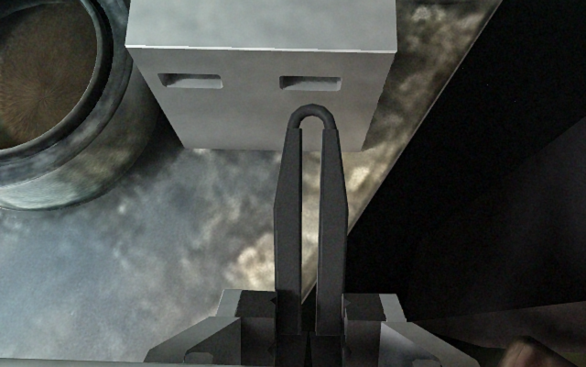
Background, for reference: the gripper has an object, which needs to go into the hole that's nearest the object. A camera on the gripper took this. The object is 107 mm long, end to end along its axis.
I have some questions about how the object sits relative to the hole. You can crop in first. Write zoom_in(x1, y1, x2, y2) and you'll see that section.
zoom_in(120, 0, 480, 360)
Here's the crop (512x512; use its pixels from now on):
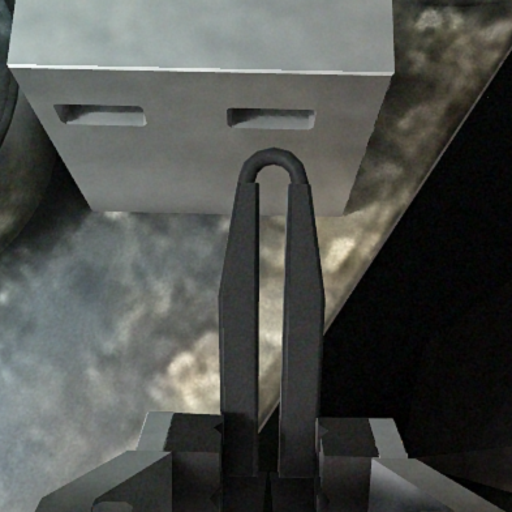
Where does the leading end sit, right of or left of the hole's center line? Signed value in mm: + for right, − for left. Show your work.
Leading end at x=273, y=147, hole at x=270, y=119
Gap along the axis ≈ 12.9 mm
Pushed straight in, it lands at x=274, y=95
Its miss has a component of 3.4 px right
Scale that way ≈ 4.27 px/mm
Offset = 3.4 / 4.27 = 0.8 mm
So: 0.8
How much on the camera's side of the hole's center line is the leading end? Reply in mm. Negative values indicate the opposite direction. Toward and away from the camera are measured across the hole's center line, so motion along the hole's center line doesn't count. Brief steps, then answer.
Leading end at x=273, y=147, hole at x=270, y=119
Gap along the axis ≈ 12.9 mm
Pushed straight in, it lands at x=274, y=95
Its miss has a component of 23.7 px towards the camera
Scale that way ≈ 2.08 px/mm
Offset = 23.7 / 2.08 = 11.4 mm
So: 11.4
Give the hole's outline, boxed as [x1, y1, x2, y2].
[226, 107, 316, 129]
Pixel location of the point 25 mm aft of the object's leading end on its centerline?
x=272, y=255
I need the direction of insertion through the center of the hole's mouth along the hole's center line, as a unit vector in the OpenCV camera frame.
[0.03, -0.96, 0.28]
